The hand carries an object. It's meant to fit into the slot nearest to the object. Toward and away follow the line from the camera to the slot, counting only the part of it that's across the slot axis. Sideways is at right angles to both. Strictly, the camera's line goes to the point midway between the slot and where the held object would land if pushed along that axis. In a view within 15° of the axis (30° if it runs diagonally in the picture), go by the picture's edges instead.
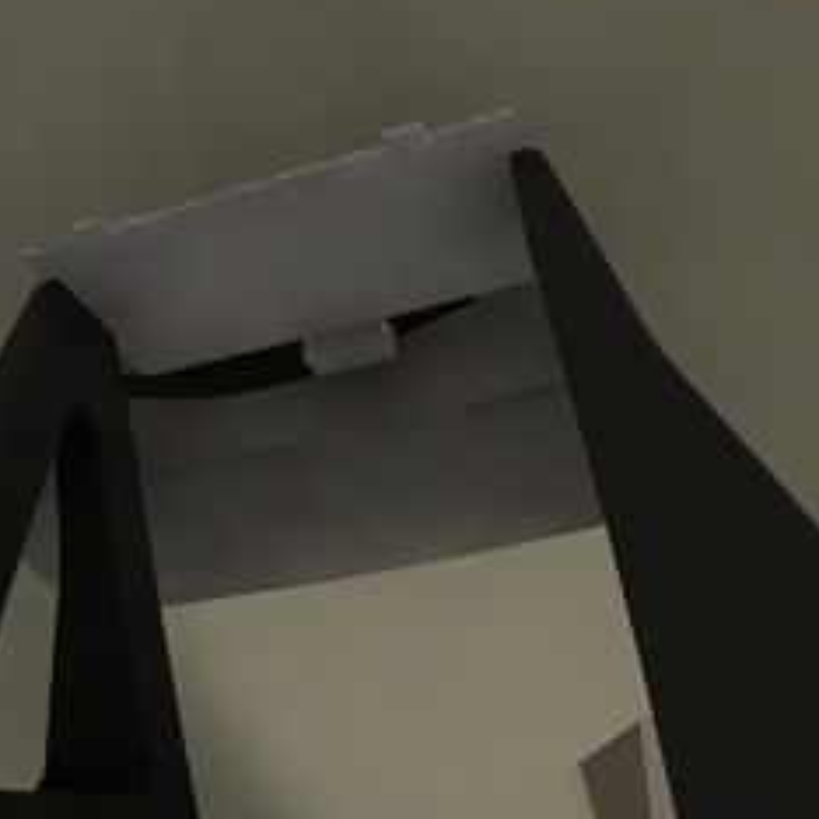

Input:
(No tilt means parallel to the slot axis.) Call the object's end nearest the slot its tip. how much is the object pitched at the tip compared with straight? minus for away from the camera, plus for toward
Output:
-10°
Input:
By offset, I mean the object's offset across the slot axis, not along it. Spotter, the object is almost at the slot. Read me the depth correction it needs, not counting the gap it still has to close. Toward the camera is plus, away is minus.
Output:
-12 mm
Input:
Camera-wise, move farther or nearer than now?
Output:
Farther
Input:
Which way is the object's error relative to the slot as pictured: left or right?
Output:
Right
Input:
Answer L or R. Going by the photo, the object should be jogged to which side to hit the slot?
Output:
L
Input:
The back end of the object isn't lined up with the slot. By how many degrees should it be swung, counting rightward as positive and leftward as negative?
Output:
+5°
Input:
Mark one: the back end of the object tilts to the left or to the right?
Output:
left
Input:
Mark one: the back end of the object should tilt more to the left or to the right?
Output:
right
